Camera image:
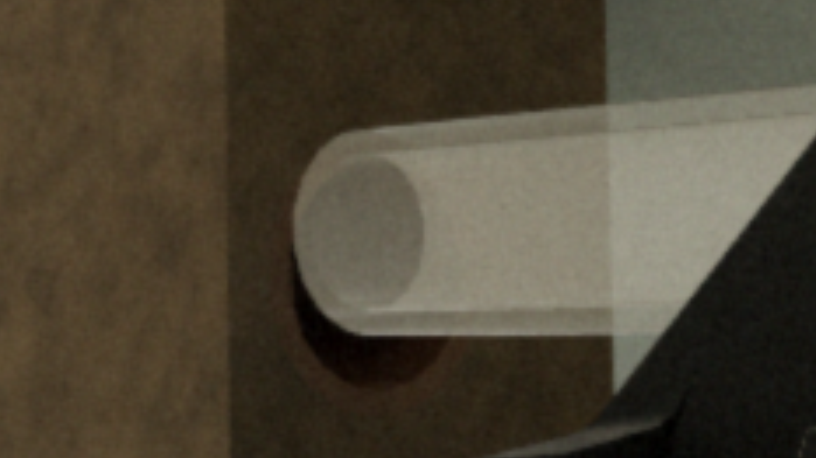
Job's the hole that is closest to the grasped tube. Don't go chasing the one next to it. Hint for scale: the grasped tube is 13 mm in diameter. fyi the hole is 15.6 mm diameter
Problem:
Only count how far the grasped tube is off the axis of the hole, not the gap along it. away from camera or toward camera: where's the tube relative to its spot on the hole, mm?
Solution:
toward camera, 7.1 mm
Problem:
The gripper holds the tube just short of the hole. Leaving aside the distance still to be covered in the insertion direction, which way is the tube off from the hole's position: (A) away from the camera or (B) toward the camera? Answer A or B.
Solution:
B
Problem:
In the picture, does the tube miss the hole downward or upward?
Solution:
It misses upward in the picture.
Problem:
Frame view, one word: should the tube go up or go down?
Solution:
down
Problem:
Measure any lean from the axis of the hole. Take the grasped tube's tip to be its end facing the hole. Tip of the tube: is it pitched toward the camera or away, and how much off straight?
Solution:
Toward, 3°
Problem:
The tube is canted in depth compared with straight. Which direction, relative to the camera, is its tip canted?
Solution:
Toward the camera
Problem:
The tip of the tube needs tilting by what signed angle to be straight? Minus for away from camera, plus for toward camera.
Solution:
-3°
